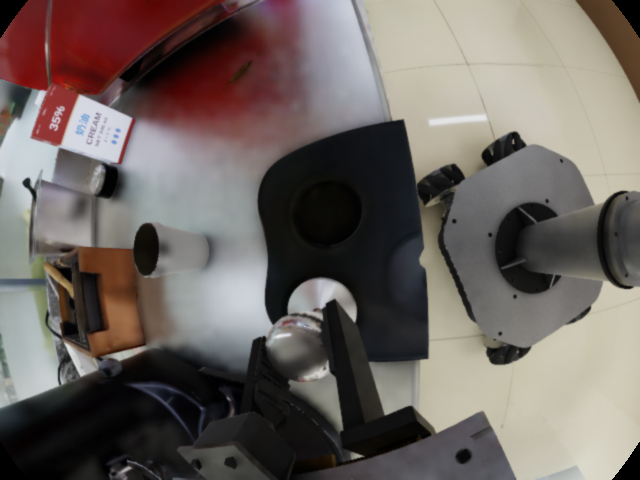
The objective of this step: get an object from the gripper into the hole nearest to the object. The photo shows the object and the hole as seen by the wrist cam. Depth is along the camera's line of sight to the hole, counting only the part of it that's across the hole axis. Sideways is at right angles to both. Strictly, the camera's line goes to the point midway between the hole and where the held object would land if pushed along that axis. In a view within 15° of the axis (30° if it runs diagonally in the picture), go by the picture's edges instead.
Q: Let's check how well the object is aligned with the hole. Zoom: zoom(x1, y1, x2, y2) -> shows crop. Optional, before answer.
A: zoom(230, 230, 410, 410)
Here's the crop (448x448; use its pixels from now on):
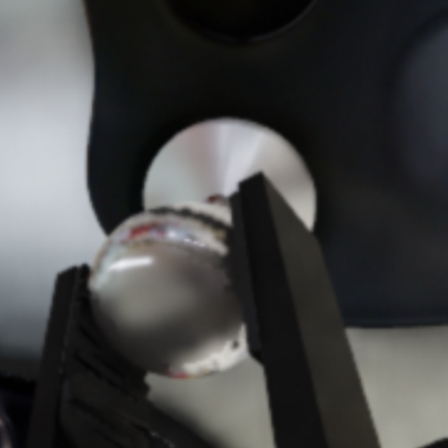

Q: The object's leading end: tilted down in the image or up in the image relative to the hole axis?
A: up

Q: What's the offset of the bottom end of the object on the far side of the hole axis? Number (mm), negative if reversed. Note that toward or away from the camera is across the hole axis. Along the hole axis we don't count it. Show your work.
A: Leading end at (230, 201), hole at (212, 207)
Gap along the axis ≈ 8.2 mm
Pushed straight in, it lands at (237, 196)
Its miss has a component of 26.9 px toward the camera
Scale that way ≈ 2.59 px/mm
Offset = 26.9 / 2.59 = 10.4 mm
=> -10.4

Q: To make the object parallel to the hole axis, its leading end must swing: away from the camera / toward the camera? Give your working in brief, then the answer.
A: Leading end at (230, 201)
50 mm back along its center line: (199, 257)
If it were straight, that would be at (167, 236)
The difference has a component of 15.4 px toward the camera
At about 3.27 px/mm, that's 15.4 / 3.27 = 4.7 mm
Its back end leans asin(4.7 / 50) = 5° that way, so its leading end points away from the camera
=> toward
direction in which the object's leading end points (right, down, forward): [0.17, -0.04, 0.98]
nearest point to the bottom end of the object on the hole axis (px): (204, 212)
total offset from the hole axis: 10.4 mm
